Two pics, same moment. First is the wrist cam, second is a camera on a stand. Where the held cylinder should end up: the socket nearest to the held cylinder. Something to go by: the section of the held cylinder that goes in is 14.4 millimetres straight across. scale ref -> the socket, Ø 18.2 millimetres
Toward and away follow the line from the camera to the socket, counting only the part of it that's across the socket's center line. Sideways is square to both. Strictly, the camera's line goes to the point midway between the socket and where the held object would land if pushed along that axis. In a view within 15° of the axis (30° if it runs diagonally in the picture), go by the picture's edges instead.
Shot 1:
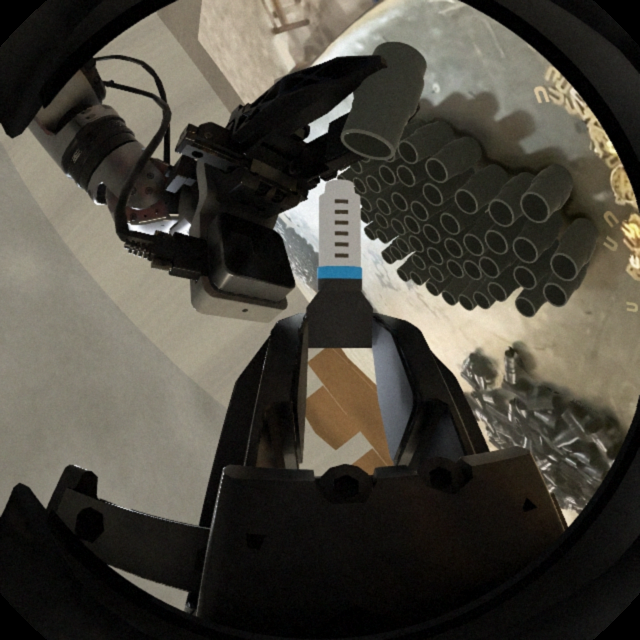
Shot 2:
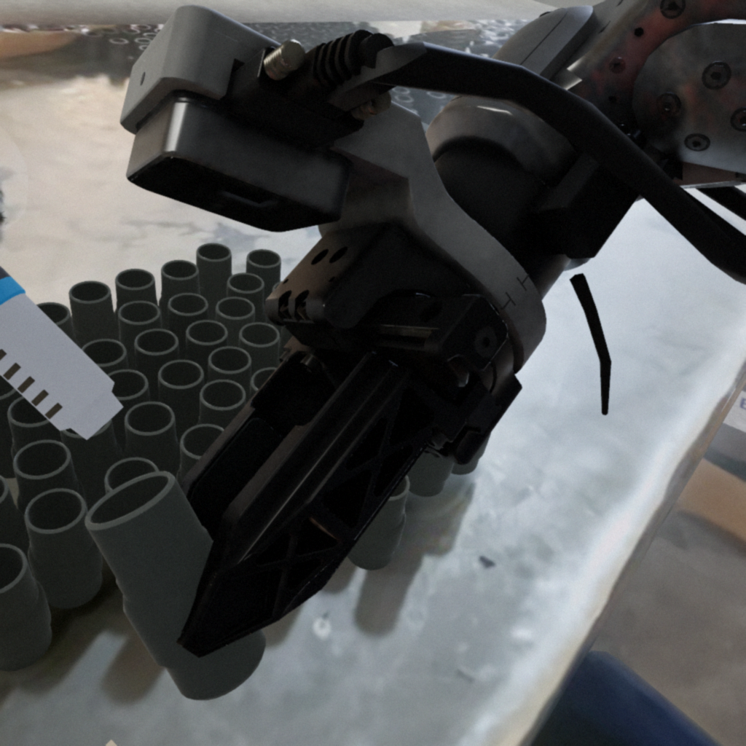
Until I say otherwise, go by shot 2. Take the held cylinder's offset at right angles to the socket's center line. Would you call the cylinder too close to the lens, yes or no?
Yes
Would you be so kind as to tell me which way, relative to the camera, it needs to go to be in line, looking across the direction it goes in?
Away from the camera
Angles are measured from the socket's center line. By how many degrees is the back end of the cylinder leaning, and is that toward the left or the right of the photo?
15.1°, toward the left.
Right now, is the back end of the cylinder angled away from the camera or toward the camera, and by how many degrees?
Away from the camera, 12.3 degrees
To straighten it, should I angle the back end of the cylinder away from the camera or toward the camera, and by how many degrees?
Toward the camera, 12.3 degrees
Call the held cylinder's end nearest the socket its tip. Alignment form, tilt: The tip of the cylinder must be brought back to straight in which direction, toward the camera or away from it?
The tip must be brought back 12.3° away from the camera.
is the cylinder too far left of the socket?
no
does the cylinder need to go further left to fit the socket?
yes
